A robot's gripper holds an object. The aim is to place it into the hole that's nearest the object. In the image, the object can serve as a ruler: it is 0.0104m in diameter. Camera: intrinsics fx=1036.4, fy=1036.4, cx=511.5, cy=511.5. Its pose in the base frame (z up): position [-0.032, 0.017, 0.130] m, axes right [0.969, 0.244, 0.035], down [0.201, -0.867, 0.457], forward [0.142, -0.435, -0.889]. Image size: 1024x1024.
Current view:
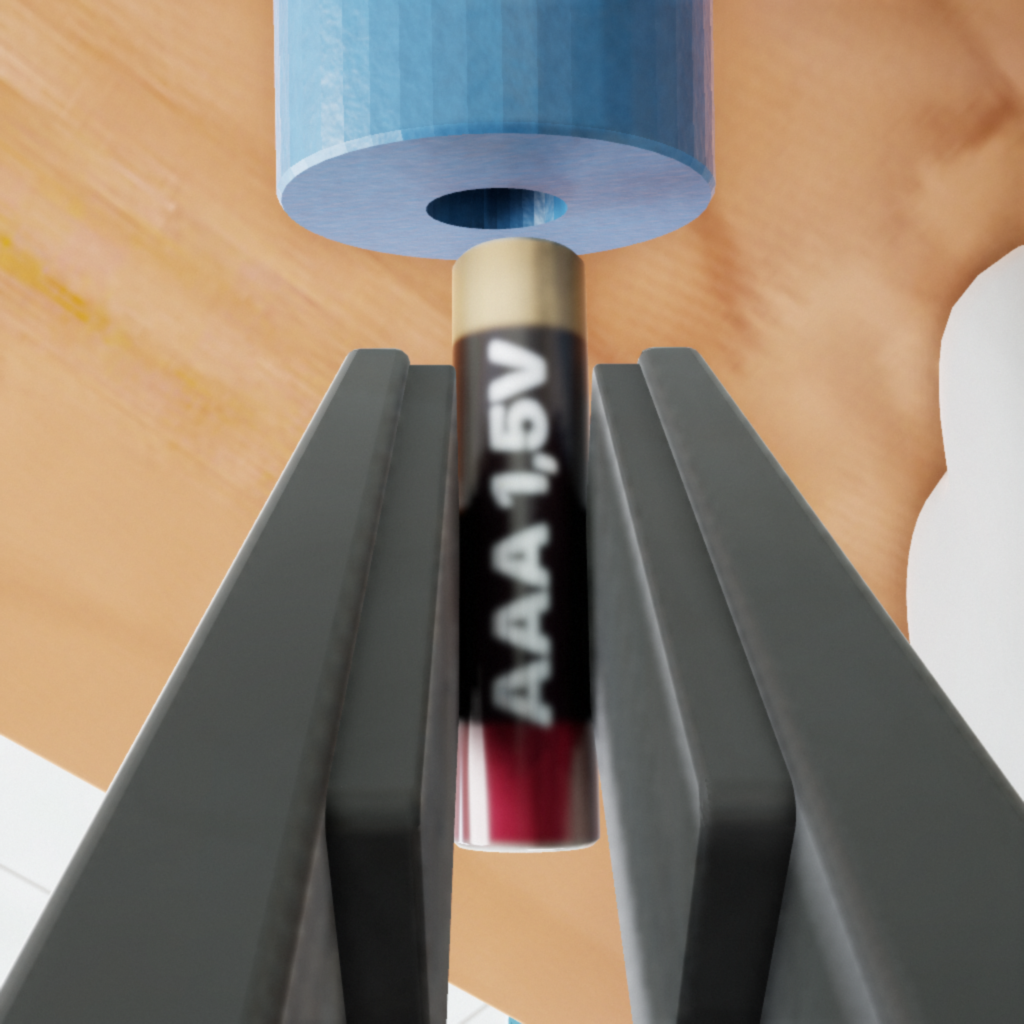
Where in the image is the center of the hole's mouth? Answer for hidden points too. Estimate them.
(496, 209)

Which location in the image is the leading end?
(518, 249)

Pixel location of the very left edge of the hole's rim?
(426, 211)

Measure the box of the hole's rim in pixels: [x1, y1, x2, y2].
[426, 187, 567, 229]

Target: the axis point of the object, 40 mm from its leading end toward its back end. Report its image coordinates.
(524, 777)

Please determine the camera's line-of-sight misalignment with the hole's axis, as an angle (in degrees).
74 degrees

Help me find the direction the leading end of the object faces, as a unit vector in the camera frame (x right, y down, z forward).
[-0.01, -0.98, 0.20]

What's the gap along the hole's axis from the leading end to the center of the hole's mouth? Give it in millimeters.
3.8 mm

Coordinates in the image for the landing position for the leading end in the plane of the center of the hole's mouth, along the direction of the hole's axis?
(518, 200)

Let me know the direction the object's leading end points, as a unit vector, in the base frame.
[-0.18, 0.76, -0.63]

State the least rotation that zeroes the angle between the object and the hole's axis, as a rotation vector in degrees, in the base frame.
[11, 3, 1]

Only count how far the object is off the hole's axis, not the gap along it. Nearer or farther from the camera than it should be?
nearer

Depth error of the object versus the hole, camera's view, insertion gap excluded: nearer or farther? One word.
nearer

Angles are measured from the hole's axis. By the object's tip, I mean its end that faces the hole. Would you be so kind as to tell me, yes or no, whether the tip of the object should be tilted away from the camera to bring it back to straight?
No

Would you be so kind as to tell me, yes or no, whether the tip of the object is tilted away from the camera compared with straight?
Yes

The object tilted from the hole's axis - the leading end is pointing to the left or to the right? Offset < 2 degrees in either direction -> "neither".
neither
